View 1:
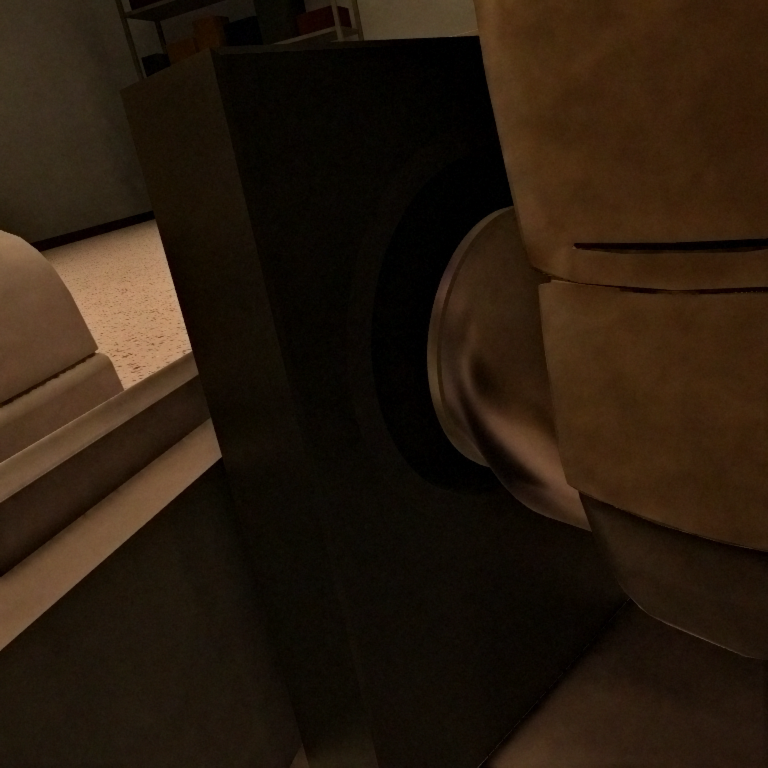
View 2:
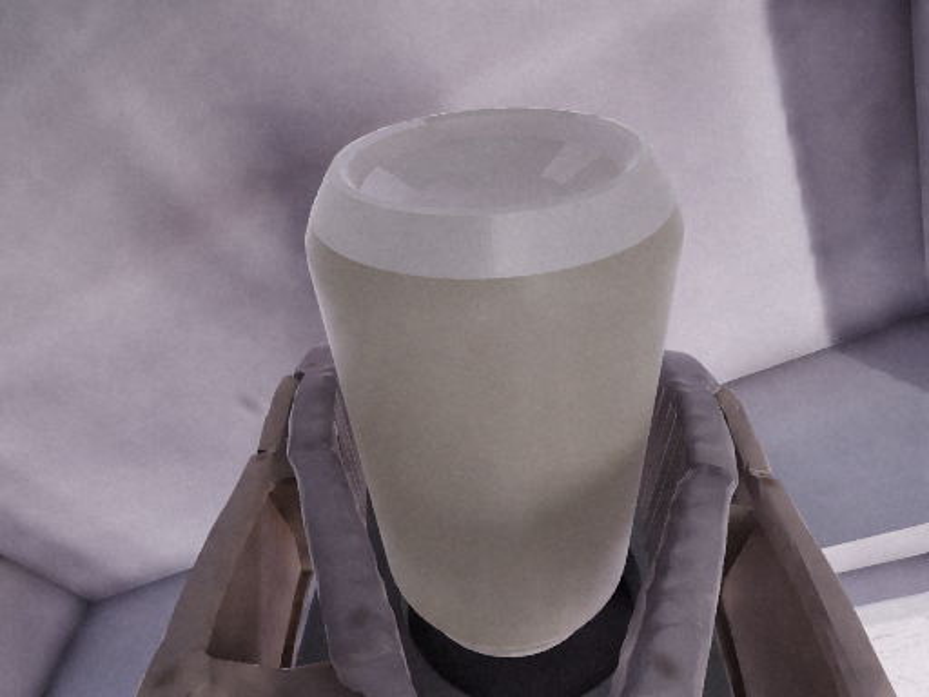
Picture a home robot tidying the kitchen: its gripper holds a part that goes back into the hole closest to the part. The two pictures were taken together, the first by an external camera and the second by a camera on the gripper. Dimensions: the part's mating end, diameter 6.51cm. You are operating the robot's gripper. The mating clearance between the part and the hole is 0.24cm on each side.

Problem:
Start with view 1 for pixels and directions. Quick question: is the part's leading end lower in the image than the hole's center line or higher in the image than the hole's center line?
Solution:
lower

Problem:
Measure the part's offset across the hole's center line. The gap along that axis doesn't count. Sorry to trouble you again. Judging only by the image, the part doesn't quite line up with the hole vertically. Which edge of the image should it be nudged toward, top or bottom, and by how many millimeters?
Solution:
Top, 1.7 mm

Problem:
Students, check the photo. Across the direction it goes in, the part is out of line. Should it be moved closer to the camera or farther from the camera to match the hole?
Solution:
Closer

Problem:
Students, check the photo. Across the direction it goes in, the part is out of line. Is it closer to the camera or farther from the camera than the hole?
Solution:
Farther

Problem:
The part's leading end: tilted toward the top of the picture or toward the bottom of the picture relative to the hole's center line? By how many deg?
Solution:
up, 1°
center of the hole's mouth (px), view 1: (496, 329)
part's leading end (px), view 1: (512, 338)
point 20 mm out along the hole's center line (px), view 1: (583, 336)
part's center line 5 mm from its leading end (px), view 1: (532, 341)
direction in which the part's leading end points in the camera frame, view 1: [-0.69, -0.15, 0.71]
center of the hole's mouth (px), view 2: (518, 575)
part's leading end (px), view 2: (506, 563)
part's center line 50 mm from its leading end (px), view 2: (500, 446)
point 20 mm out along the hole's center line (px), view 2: (518, 536)
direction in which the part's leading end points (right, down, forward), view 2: [0.07, 0.80, 0.60]
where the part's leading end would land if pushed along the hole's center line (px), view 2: (506, 564)
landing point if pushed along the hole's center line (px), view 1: (508, 338)

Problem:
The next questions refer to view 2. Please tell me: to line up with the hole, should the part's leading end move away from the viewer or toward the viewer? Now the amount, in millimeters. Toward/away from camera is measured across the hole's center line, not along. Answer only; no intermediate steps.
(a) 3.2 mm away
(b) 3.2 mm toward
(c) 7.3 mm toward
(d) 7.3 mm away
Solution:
b

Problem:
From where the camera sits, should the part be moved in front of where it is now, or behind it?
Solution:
in front
